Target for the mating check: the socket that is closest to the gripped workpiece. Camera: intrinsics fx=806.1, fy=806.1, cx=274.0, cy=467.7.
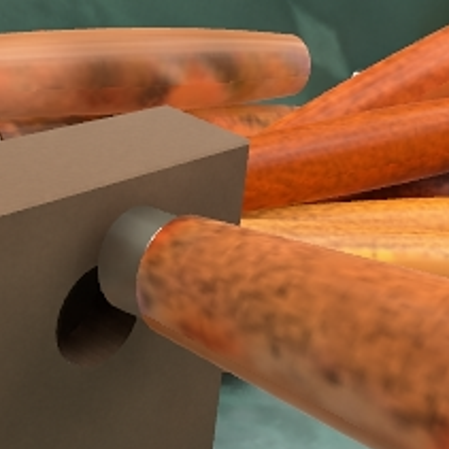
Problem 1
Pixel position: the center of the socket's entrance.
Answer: (100, 316)
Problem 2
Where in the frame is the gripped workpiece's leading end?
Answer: (130, 256)
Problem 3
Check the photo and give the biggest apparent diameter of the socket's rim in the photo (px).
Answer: 114 px
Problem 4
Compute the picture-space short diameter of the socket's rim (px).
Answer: 74 px
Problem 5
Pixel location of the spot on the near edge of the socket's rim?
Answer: (64, 298)
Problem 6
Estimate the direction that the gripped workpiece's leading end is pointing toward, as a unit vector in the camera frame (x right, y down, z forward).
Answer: [-0.79, -0.40, 0.46]
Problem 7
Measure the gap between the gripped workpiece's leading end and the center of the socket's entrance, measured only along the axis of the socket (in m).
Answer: 0.0018 m
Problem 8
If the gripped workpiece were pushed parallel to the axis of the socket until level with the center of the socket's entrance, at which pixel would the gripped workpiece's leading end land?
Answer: (122, 252)
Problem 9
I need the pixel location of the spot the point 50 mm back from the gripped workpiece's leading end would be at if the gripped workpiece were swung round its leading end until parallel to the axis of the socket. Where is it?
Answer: (379, 388)
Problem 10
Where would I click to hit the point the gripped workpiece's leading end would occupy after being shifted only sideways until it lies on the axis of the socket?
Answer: (107, 320)
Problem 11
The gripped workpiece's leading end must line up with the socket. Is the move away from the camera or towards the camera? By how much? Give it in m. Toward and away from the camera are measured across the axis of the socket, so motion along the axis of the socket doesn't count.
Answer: away, 0.0025 m
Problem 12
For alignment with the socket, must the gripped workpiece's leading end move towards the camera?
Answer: no
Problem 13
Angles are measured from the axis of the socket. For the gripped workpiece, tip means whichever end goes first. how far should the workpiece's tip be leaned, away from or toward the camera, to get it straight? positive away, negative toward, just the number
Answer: -3.8°
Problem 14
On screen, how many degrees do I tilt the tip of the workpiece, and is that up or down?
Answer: 4.6°, up
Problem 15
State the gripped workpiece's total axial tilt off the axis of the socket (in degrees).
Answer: 6.0°
